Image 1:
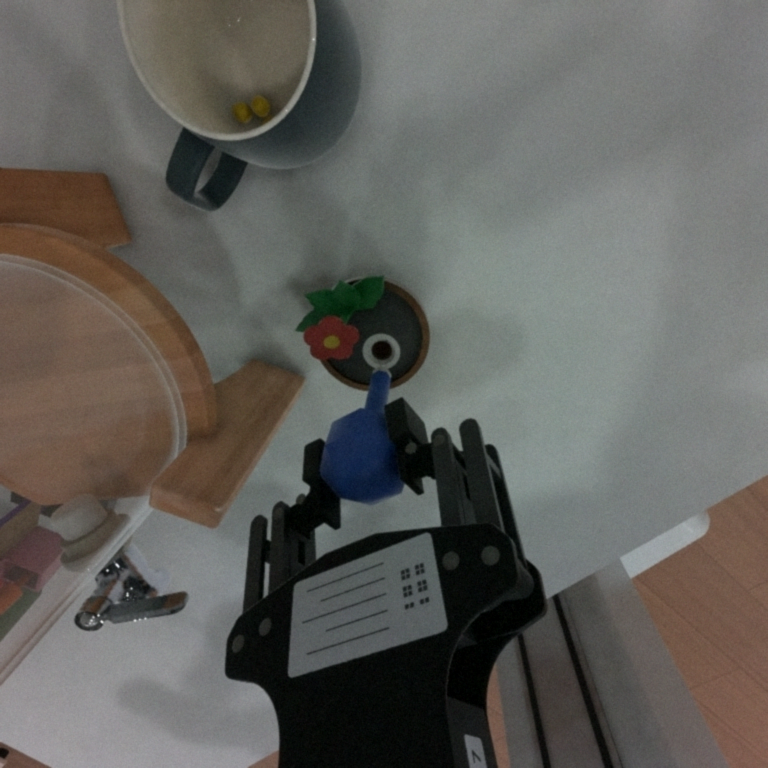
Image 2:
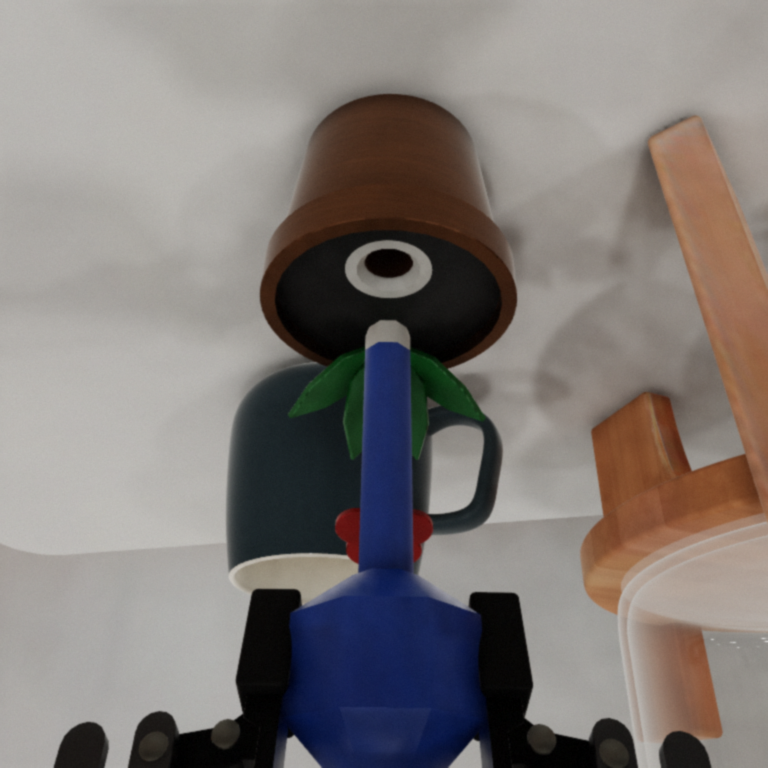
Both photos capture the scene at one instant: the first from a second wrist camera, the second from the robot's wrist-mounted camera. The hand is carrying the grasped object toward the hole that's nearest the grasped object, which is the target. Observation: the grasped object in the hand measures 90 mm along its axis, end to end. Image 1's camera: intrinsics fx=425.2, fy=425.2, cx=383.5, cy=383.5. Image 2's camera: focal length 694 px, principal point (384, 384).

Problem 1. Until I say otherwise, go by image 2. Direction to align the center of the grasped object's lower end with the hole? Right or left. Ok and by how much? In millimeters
left, 0.1 mm
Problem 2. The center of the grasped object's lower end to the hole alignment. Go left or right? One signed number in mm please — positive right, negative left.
-0.1
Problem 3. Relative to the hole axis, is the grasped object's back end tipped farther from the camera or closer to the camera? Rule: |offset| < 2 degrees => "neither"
closer
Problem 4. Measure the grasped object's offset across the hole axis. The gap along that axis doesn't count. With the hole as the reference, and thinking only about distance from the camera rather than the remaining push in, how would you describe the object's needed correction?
Further from the camera
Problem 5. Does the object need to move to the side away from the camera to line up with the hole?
Yes
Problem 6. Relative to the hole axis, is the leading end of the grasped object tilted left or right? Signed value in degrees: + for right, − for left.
-1
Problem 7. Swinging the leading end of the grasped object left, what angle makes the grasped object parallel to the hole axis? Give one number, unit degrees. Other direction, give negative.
-1
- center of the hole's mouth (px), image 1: (381, 351)
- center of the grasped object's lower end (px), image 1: (381, 373)
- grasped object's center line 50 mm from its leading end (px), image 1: (372, 423)
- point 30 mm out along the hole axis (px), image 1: (375, 371)
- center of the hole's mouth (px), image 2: (388, 270)
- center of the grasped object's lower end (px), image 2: (387, 331)
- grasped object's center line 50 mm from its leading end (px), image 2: (386, 538)
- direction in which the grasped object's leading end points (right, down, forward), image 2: [0.01, -0.82, 0.57]
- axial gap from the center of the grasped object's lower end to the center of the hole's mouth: 22.4 mm
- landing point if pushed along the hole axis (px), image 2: (389, 257)
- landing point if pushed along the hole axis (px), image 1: (385, 358)
